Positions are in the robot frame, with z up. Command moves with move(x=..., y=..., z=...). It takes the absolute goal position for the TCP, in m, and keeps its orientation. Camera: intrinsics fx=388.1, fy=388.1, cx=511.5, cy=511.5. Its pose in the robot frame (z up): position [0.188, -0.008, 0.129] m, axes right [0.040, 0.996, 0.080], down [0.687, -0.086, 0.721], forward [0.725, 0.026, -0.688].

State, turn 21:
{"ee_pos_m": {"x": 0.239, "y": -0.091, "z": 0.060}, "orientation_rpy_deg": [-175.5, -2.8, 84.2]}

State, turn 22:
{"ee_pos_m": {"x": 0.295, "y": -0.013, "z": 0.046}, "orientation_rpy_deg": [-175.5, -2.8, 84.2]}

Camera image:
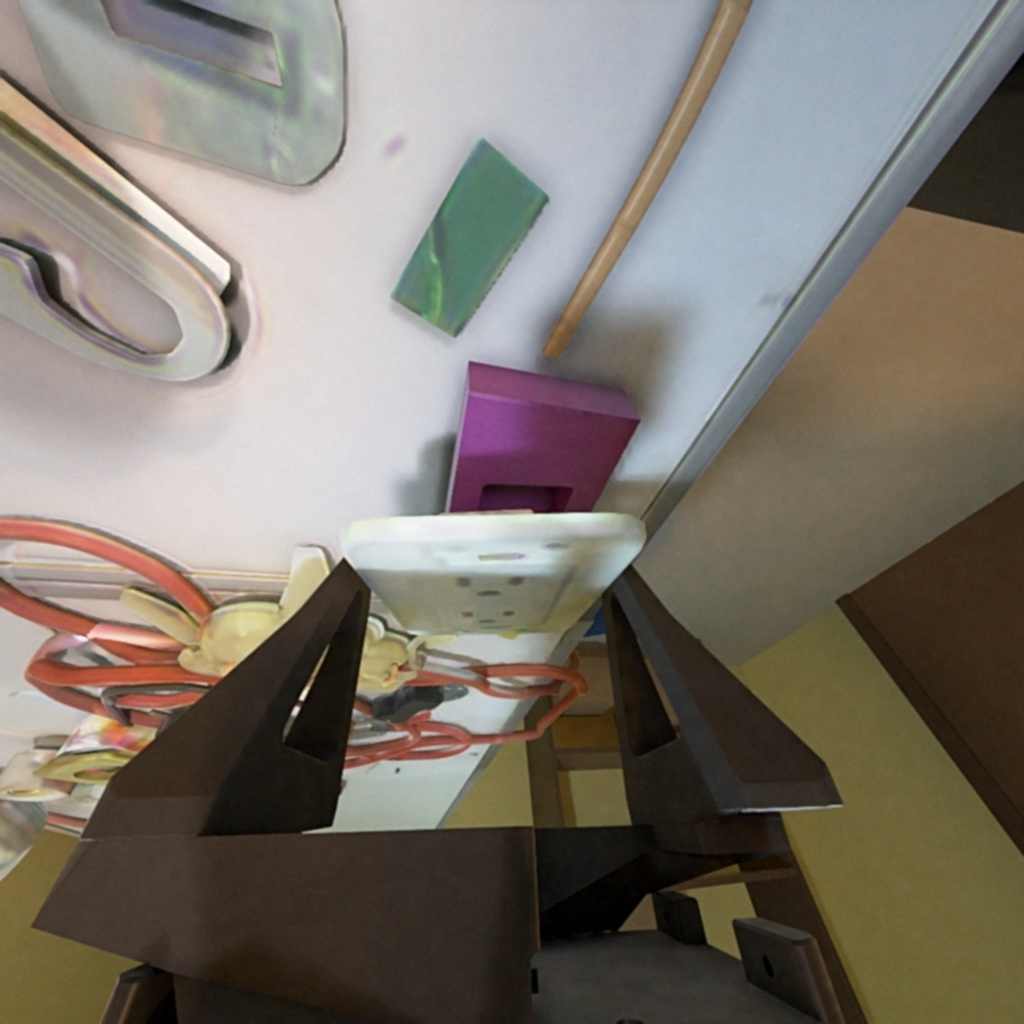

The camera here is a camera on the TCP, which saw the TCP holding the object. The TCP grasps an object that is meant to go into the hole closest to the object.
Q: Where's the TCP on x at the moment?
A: 0.295
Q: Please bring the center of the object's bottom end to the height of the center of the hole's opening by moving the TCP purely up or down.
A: move(x=0.295, y=-0.013, z=0.036)
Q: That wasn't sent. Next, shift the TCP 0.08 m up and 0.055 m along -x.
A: move(x=0.240, y=-0.013, z=0.126)
